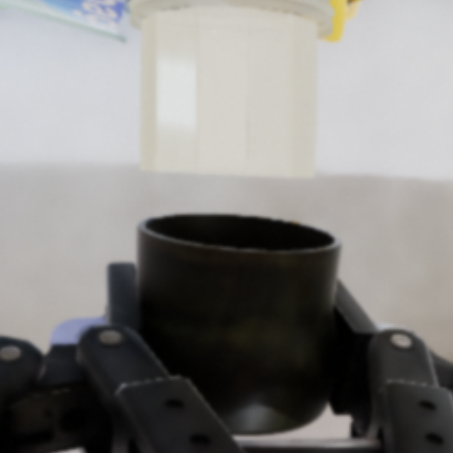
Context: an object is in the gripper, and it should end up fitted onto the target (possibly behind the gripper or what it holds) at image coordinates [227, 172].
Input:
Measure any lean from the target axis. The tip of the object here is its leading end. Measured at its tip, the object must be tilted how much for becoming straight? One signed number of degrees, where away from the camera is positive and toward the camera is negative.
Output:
+3.4°

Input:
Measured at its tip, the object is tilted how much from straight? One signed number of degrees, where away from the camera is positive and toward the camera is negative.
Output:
-3.4°

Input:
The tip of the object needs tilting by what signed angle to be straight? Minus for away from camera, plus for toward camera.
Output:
-3.4°

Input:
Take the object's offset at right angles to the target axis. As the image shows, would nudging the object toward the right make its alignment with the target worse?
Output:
Yes

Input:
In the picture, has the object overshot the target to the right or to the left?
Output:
It has overshot to the right.

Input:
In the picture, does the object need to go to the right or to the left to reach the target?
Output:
It needs to go to the left.
